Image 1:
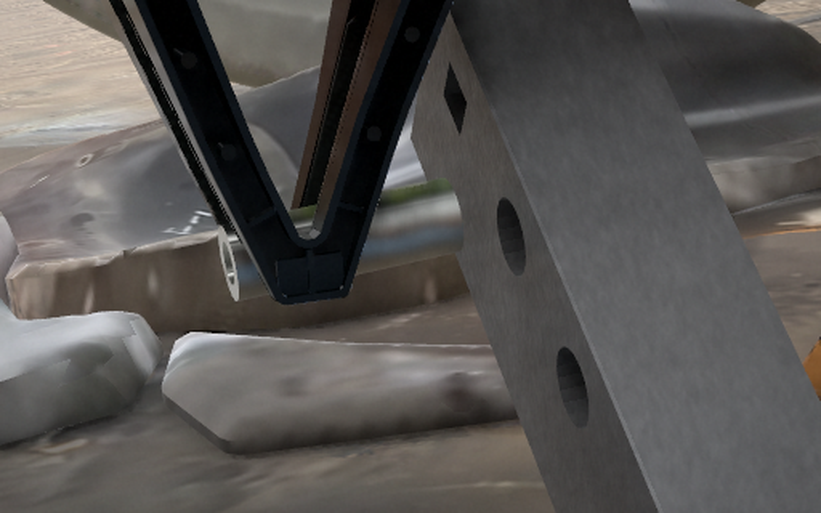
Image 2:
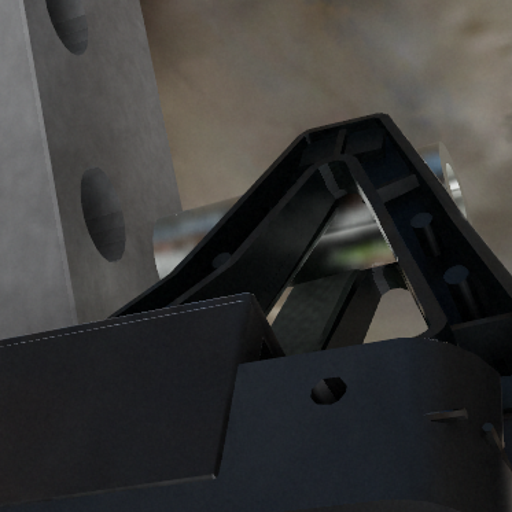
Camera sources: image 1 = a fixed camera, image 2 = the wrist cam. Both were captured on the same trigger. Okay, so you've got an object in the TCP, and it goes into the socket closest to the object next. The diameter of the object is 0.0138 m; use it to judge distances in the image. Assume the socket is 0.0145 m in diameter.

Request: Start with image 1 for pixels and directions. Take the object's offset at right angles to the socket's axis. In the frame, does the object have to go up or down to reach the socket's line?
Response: It has to go down in the frame.

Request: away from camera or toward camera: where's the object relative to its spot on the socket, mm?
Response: away from camera, 7 mm

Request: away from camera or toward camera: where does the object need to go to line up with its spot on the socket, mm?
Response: toward camera, 7 mm
